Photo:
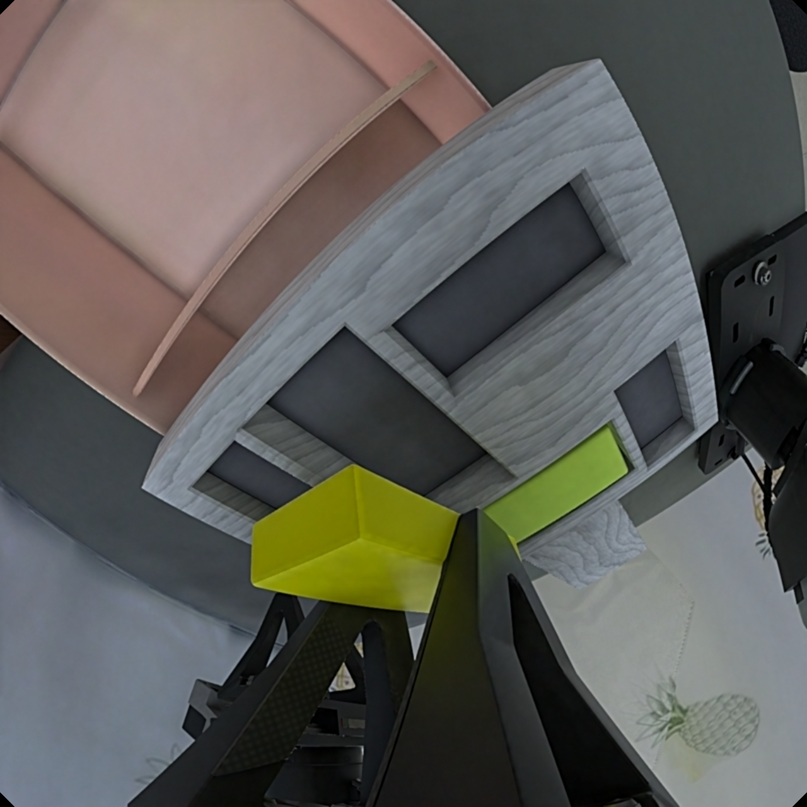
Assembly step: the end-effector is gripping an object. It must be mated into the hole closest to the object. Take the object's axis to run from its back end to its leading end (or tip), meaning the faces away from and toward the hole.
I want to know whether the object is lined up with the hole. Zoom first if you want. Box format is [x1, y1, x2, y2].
[140, 180, 620, 660]
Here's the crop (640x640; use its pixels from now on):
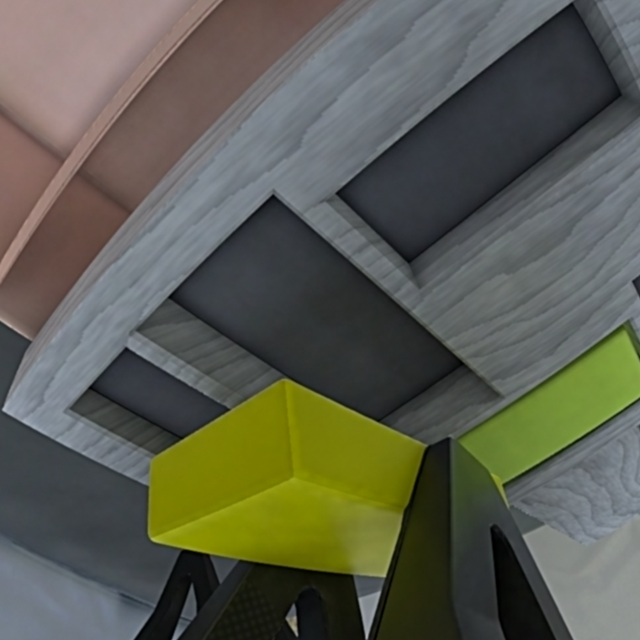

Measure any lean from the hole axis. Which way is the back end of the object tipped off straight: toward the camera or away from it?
The back end is tipped away from the camera.

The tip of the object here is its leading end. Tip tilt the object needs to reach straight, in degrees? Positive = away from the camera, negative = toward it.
+10°

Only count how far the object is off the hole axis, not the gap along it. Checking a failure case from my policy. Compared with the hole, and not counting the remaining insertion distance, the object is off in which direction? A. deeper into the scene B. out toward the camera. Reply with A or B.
A

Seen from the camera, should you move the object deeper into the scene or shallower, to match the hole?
Shallower

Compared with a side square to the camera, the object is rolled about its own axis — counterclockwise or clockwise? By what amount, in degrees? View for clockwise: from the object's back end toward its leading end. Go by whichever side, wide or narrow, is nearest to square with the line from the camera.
36° counterclockwise

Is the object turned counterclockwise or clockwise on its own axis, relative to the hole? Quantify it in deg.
0°

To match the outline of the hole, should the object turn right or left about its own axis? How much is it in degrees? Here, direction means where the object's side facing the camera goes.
0°

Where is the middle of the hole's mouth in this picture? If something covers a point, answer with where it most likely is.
(339, 373)

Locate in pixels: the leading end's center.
(350, 473)

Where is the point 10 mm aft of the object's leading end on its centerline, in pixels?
(360, 530)

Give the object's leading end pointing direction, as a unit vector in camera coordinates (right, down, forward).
[-0.15, -0.73, 0.67]

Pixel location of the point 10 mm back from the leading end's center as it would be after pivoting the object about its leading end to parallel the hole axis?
(360, 526)
